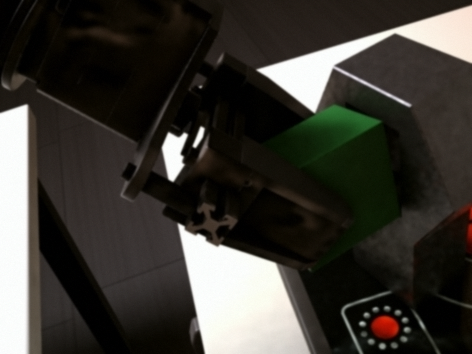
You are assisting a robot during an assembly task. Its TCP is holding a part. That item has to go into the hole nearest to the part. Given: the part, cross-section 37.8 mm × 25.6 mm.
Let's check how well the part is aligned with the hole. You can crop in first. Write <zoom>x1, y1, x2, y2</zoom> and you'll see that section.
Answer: <zoom>262, 90, 472, 300</zoom>
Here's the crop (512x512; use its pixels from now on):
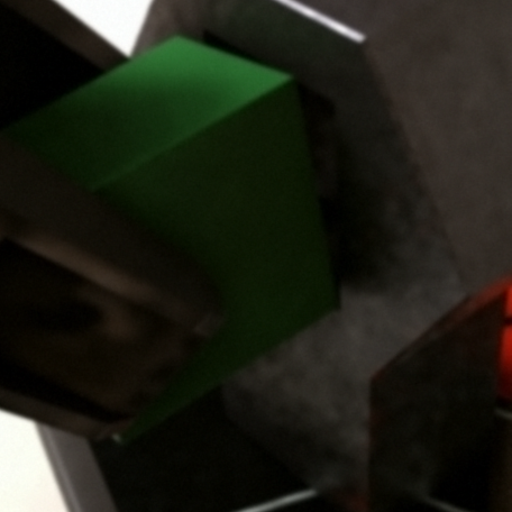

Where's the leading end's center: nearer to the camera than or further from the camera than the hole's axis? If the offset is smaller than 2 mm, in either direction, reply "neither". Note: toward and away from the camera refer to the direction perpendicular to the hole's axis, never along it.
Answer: neither

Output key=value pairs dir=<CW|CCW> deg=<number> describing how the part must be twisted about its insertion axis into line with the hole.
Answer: dir=CW deg=10.9

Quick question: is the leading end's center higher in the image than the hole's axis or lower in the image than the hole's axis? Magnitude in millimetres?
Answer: Higher, 1.3 mm

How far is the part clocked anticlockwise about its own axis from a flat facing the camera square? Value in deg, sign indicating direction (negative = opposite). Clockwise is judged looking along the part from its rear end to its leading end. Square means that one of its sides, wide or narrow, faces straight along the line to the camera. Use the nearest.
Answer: -35.4

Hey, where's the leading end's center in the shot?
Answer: [258, 169]

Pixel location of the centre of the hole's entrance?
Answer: [272, 172]

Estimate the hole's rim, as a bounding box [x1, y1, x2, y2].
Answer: [202, 28, 340, 312]

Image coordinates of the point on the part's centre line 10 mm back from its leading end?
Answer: [203, 201]

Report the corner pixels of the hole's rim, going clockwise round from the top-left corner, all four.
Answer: [202, 28], [334, 102], [340, 312], [222, 227]

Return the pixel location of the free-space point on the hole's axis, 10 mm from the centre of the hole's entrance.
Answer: [219, 204]

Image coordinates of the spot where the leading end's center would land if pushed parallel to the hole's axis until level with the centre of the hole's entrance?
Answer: [271, 161]

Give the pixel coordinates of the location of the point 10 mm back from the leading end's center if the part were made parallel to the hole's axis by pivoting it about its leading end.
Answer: [204, 202]

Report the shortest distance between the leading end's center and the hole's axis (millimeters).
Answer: 1.9 mm
